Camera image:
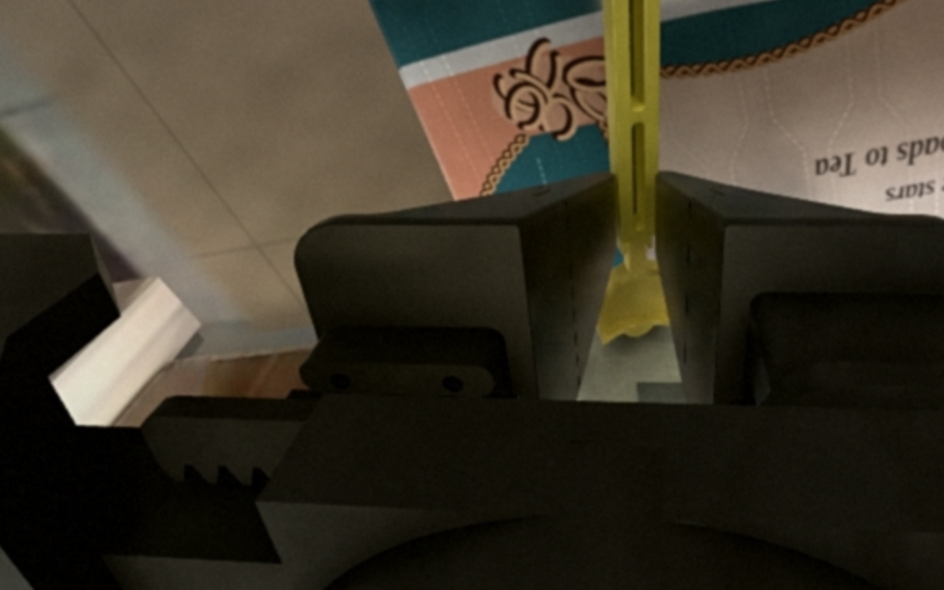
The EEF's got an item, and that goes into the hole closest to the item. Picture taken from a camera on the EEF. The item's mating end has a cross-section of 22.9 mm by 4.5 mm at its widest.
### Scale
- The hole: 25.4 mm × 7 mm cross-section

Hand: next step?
Swing the item's back end 4 degrees to the left, pivoting on its leading end. Twist it 23 degrees clockwise, as seen from its back end. Shift the item 10.9 mm to the right and 15.4 mm toward the viewer. Then push it straight in.
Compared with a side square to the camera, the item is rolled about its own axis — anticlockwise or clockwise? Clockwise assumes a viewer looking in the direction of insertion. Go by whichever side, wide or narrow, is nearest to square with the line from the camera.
Anticlockwise
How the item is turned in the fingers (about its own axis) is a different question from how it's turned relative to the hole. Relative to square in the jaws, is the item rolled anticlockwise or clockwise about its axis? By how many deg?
21 degrees anticlockwise
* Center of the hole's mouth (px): (684, 393)
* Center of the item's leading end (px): (636, 330)
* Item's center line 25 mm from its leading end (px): (634, 261)
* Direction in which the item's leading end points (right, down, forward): [0.06, 0.80, 0.60]
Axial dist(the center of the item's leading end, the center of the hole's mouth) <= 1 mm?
No
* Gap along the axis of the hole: 8.3 mm
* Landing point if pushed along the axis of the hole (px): (639, 350)
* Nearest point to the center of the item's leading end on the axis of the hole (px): (682, 372)
